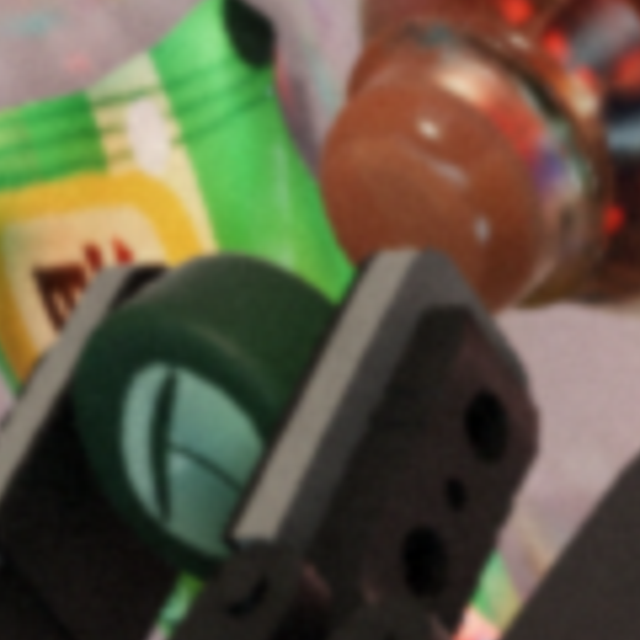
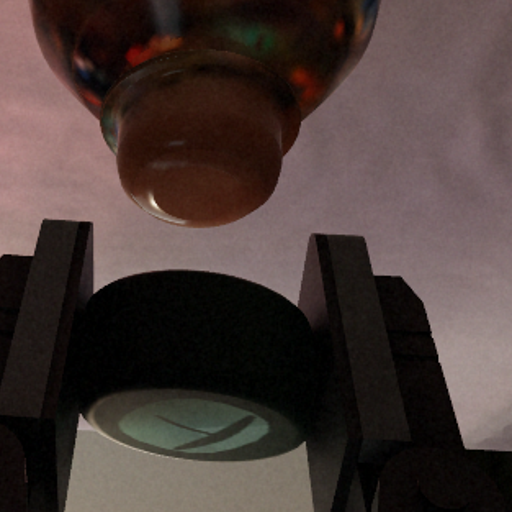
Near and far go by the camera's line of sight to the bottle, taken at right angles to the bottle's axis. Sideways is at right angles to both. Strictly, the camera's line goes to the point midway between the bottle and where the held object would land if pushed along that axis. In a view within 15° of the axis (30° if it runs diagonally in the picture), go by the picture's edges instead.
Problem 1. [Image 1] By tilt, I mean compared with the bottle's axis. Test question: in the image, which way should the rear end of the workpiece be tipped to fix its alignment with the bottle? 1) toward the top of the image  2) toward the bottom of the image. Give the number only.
2

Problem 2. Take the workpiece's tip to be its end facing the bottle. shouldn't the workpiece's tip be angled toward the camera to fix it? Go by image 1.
yes

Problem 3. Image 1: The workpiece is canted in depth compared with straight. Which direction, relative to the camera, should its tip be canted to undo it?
Toward the camera

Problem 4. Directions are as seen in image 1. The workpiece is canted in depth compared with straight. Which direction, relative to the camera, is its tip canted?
Away from the camera

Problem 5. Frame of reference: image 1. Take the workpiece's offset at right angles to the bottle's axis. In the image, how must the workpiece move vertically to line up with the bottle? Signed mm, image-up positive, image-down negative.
+3.9 mm

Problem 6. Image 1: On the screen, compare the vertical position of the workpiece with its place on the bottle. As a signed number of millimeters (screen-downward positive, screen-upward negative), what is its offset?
+3.9 mm

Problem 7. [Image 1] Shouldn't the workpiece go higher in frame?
Yes
